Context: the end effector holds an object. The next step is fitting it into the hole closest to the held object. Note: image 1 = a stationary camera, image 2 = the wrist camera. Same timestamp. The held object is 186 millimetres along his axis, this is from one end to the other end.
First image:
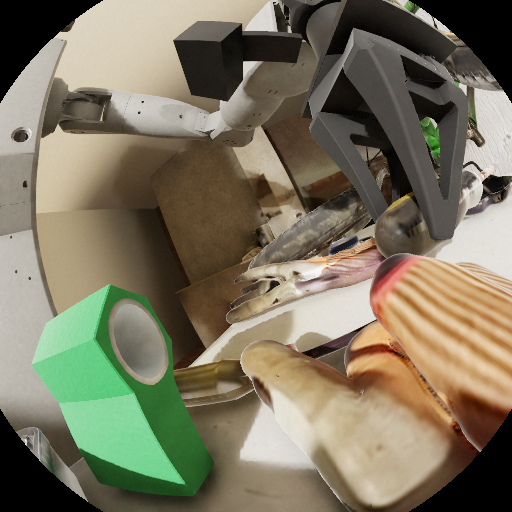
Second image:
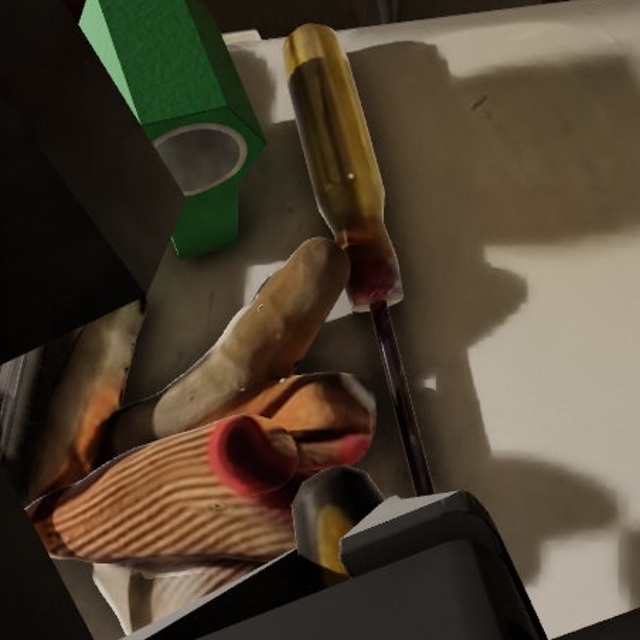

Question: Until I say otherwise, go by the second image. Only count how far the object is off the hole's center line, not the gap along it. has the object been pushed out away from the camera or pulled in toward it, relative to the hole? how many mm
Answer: pushed out away from the camera, 5.5 mm

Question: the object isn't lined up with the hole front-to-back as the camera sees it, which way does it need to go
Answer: forward, toward the camera
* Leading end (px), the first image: (383, 245)
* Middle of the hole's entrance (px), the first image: (141, 340)
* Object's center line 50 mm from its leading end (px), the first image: (441, 207)
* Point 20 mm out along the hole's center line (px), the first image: (184, 323)
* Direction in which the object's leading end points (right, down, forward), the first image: [-0.91, 0.42, -0.06]
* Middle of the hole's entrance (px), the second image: (193, 162)
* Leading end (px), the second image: (321, 470)
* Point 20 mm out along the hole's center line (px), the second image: (213, 216)
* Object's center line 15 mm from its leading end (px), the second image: (343, 525)
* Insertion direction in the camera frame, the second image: [-0.37, -0.88, 0.29]
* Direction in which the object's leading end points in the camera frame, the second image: [-0.38, -0.87, 0.30]
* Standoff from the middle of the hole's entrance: 99.1 mm
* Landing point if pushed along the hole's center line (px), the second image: (208, 169)
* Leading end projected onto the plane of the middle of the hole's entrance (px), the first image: (152, 352)

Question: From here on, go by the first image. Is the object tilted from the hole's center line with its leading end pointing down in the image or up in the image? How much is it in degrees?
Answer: 0°

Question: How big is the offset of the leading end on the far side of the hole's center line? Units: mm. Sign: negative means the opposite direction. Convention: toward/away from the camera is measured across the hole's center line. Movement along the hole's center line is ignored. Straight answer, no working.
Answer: 3.3
